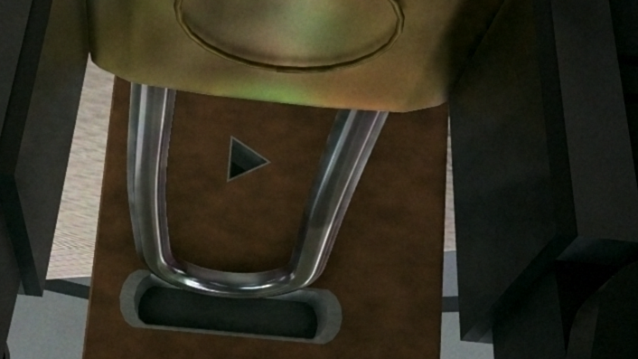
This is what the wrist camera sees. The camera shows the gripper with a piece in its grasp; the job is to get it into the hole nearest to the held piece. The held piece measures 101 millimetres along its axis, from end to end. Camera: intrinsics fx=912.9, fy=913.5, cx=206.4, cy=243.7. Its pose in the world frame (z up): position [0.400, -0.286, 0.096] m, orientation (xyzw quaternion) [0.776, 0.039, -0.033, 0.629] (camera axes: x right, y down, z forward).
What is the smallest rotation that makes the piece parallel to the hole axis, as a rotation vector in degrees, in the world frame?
[13, 0, 1]
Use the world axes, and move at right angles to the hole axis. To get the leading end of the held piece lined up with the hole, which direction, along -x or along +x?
+x
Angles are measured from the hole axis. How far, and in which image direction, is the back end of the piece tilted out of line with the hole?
2.6° to the right
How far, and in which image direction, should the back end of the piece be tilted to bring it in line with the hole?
2.6° to the left
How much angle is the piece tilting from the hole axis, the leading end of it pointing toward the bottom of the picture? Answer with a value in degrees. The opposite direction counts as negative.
13.1
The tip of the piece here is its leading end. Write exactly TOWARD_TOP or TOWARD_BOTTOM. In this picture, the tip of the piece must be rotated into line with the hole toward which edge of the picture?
TOWARD_TOP
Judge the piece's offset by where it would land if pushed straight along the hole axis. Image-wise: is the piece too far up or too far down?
Too far up
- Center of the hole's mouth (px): [231, 306]
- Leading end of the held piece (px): [224, 290]
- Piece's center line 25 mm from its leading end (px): [238, 229]
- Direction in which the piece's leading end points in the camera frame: [-0.06, 0.42, 0.90]
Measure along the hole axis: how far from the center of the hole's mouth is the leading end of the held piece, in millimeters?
Can't tell exactly when looking along the axis: about 0 to 13 mm. A side view would settle it.
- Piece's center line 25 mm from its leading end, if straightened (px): [230, 264]
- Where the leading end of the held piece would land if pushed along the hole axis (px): [223, 295]
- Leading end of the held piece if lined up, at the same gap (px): [232, 301]
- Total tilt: 13.4°
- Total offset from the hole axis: 2.4 mm
